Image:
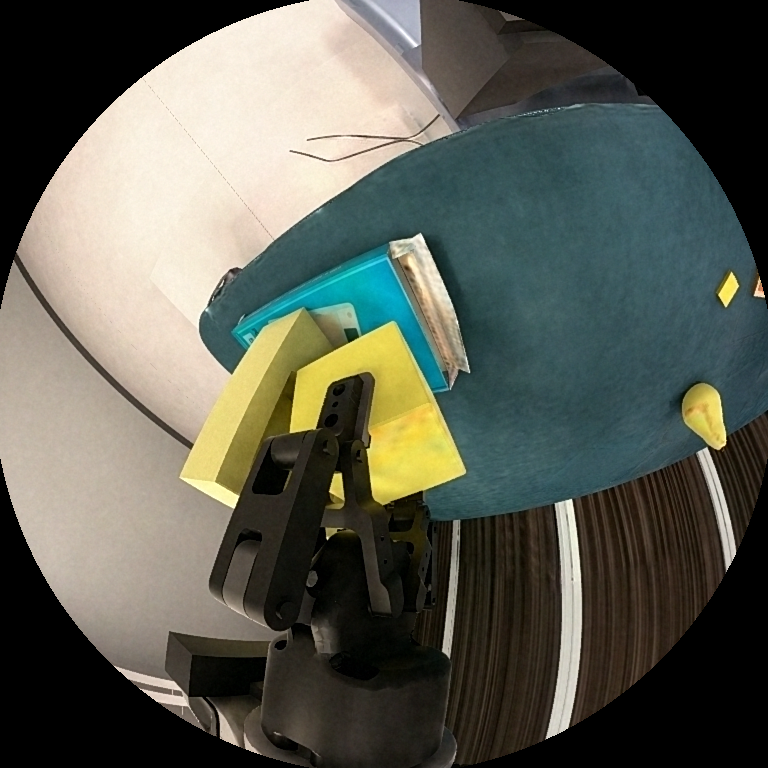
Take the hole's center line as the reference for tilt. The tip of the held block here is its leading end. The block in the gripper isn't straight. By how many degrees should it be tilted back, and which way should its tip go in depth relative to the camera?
10.4°, tip away from the camera
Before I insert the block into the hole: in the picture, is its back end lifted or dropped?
Lifted
